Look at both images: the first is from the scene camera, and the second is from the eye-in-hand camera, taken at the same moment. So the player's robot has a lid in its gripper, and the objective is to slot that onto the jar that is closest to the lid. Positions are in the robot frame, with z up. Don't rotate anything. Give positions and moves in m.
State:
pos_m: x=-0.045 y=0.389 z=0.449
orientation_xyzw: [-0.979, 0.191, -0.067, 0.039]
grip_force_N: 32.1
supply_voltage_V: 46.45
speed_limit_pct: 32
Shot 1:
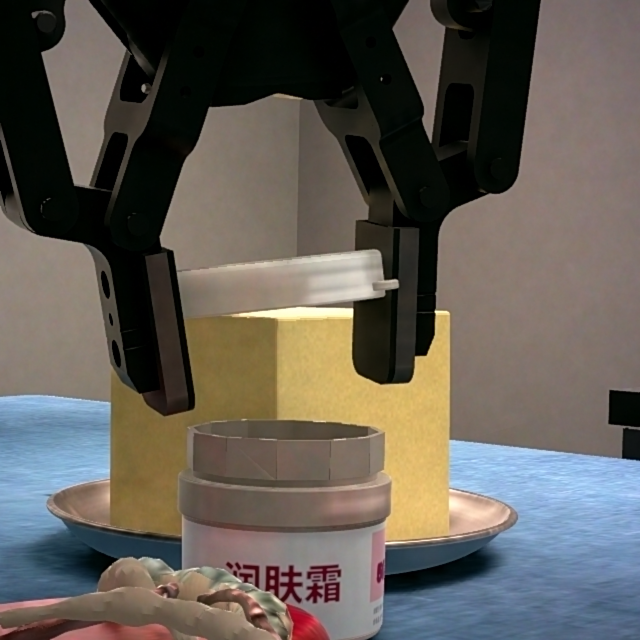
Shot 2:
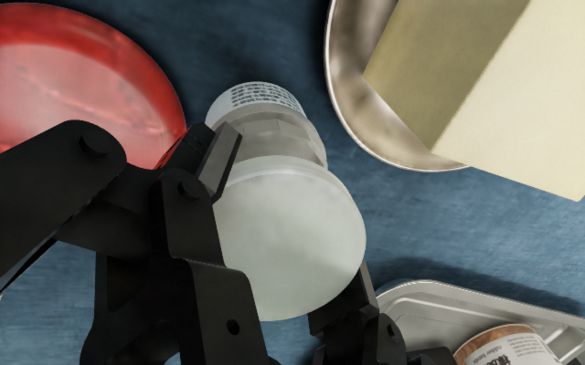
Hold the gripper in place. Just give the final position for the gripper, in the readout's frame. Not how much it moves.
x=-0.045 y=0.389 z=0.449
